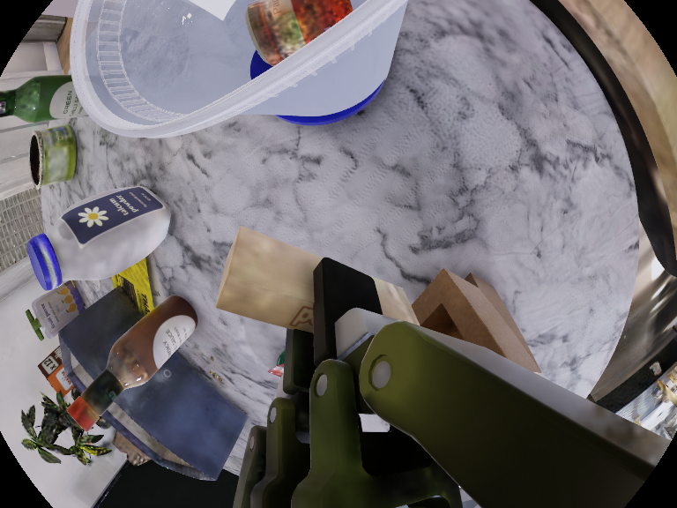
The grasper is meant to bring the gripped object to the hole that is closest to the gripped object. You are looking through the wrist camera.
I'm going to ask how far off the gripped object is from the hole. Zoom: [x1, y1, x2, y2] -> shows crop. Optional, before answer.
[110, 70, 470, 430]
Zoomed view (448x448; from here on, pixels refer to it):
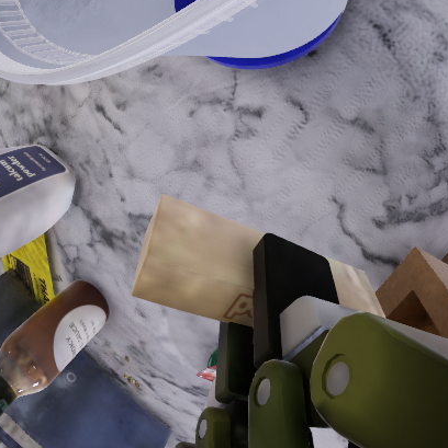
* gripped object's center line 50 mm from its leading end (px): (232, 270)

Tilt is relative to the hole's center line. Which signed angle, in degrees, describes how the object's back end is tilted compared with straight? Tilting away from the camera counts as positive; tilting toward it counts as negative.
-4.2°

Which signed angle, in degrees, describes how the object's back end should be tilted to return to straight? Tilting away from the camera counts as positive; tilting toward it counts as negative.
+4.2°
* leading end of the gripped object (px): (363, 309)

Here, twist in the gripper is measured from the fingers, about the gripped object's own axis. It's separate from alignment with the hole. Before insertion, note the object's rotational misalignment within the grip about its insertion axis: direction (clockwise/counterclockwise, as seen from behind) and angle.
Counterclockwise, 2.9°
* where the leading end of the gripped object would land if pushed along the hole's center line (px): (422, 329)
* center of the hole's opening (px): (412, 327)
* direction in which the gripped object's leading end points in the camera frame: [0.83, 0.34, 0.44]

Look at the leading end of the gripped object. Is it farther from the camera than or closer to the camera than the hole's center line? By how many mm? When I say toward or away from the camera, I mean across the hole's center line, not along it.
closer, 6.1 mm

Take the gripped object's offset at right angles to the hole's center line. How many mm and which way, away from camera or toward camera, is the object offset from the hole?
6.1 mm toward the camera.

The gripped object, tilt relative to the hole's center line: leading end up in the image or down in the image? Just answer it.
up
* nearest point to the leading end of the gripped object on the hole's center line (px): (352, 307)

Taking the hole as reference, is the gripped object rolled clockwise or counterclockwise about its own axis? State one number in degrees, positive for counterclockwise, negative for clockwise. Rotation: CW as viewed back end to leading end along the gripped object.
-4.6

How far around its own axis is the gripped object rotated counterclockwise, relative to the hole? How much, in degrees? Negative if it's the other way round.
-4.6
